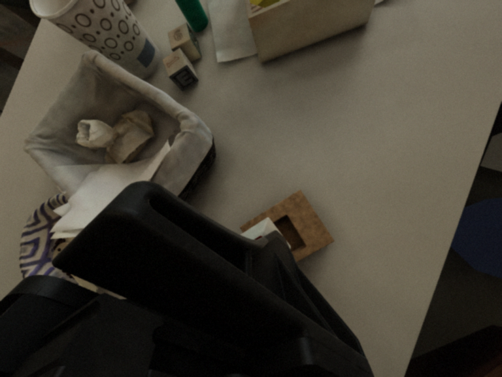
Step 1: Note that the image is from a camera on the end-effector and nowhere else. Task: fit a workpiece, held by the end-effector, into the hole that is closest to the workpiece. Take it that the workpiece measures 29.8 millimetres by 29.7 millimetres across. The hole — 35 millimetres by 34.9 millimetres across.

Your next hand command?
Tilt the workpiece's rear end 20° toward the top of the picture, pivoting on its leading end. Twist it 2° clockwise, as seen from its rear end. Shift the workpiece 9 mm to the right and 3 mm toward the bottom of the picture. Then slide it straight in.

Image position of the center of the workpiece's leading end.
(264, 240)

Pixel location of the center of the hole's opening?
(280, 239)

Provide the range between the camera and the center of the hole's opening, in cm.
19.4 cm

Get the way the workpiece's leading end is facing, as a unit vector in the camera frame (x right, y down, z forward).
[0.23, -0.23, 0.94]

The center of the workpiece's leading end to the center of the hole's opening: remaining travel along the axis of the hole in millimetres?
Hard to tell from nearly end-on: probably 31 to 51 mm. A side view would help.

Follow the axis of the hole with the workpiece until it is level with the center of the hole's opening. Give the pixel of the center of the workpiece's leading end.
(271, 235)
